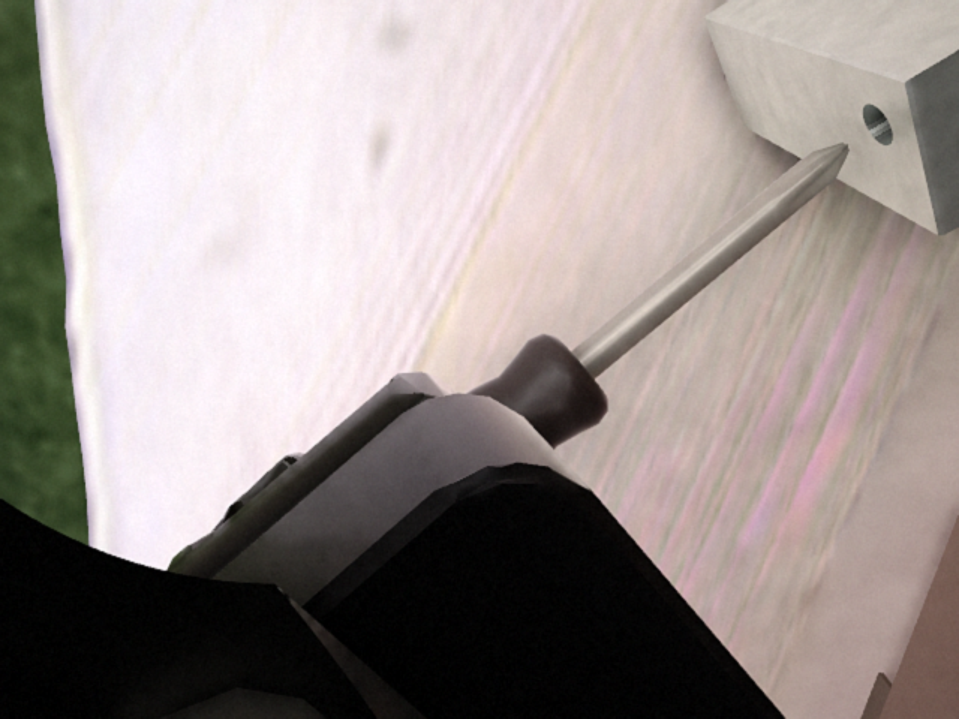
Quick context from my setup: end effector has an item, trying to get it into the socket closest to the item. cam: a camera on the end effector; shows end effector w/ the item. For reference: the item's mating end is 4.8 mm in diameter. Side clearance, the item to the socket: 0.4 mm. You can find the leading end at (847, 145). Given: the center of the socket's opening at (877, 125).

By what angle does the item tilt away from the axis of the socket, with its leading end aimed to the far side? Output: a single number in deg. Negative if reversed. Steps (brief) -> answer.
If it were straight, the item would be seen about 69° from end-on
It's seen about 62° from end-on
Its tail end leans 69 - 62 = 7° to the near side, so its leading end points to the far side
Final answer: +7
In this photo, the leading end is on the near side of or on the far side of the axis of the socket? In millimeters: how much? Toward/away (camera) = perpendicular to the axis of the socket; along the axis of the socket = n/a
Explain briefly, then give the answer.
Leading end at (847, 145), socket at (877, 125)
Gap along the axis ≈ 2.1 mm
Pushed straight in, it lands at (861, 136)
Its miss has a component of 19.5 px to the far side
Scale that way ≈ 3.6 px/mm
Offset = 19.5 / 3.6 = 5.4 mm
Final answer: far side, 5.4 mm
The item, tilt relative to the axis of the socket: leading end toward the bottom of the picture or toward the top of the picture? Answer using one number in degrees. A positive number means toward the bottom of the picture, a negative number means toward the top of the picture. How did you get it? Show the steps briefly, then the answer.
Leading end at (847, 145)
50 mm back along its center line: (551, 392)
If it were straight, that would be at (516, 339)
The difference has a component of 61.0 px toward the bottom of the picture
At about 7.35 px/mm, that's 61.0 / 7.35 = 8.3 mm
Its tail end leans asin(8.3 / 50) = 10° that way, so its leading end points toward the top of the picture
Final answer: -10
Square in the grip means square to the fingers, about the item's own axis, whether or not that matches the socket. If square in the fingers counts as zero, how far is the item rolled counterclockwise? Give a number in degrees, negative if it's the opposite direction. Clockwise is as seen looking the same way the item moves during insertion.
-18
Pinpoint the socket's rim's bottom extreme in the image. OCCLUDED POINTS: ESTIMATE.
(889, 145)
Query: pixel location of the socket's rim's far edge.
(868, 130)
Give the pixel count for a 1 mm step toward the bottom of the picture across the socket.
8.2
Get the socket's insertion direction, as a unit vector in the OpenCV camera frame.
[0.85, -0.50, -0.15]
